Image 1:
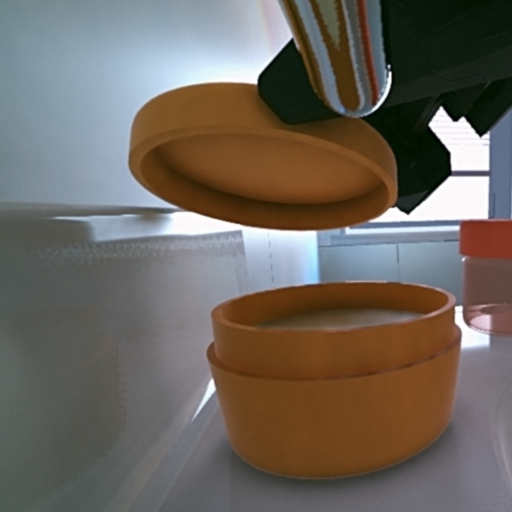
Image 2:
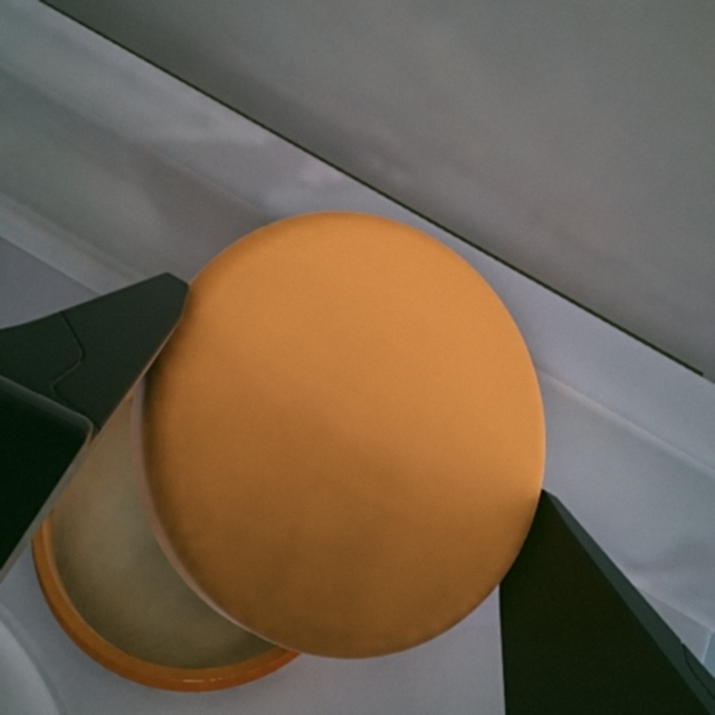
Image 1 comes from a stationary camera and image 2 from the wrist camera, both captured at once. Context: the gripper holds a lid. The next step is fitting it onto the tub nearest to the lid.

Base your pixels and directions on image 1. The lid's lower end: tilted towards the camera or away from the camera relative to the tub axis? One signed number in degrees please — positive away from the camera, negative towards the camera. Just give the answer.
-20.2

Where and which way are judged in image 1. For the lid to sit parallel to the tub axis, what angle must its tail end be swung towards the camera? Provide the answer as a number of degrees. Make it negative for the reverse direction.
20.2

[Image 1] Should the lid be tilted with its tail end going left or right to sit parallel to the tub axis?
Left

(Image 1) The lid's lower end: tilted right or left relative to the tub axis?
Left

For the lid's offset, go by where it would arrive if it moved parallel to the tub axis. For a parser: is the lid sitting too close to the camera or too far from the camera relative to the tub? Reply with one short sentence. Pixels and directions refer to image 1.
It is too far from the camera.

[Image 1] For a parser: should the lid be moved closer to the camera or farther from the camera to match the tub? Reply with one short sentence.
It should be moved closer to the camera.

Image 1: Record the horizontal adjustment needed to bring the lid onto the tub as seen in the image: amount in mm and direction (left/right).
16.1 mm right

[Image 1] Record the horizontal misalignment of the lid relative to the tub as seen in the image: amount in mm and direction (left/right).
16.1 mm left
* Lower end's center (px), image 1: (278, 194)
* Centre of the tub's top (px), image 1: (342, 299)
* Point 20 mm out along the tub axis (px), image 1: (338, 231)
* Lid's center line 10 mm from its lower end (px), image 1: (279, 164)
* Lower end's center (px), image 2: (343, 428)
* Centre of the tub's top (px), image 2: (207, 501)
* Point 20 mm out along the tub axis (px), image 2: (207, 476)
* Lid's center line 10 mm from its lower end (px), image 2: (369, 424)
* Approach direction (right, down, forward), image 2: [-0.19, 0.40, 0.90]
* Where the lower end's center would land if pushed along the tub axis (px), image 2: (319, 474)
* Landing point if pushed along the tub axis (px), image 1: (286, 292)

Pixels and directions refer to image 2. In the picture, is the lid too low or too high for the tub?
It's too high in the picture.

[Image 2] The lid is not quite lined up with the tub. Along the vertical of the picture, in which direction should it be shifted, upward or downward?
Downward
